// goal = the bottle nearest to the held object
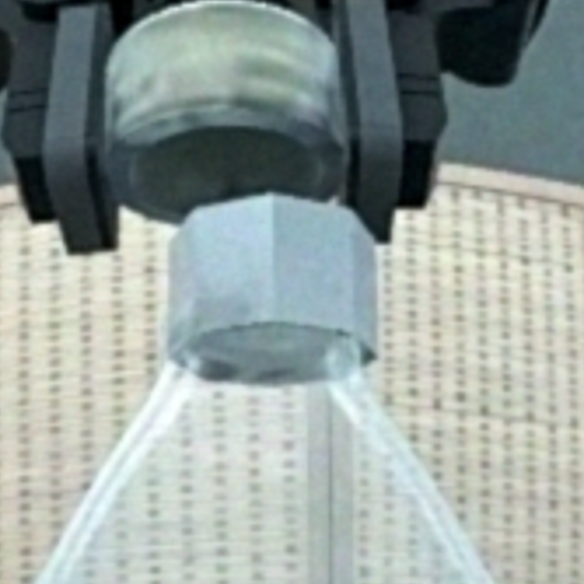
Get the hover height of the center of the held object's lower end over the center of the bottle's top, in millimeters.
10.2
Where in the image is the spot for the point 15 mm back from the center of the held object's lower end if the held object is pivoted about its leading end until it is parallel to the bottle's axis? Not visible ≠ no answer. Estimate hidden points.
(225, 90)
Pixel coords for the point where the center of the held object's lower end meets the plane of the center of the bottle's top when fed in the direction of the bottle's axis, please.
(226, 238)
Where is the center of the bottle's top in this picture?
(272, 238)
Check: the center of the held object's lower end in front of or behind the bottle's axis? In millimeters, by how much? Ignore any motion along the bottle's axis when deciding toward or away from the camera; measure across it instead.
0.3 mm in front
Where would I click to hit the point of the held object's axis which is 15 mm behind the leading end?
(223, 93)
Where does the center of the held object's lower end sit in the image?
(226, 175)
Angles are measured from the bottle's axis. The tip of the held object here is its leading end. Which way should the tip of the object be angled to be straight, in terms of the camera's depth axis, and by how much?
Away from the camera, 3°
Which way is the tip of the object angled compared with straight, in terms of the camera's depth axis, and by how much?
Toward the camera, 3°
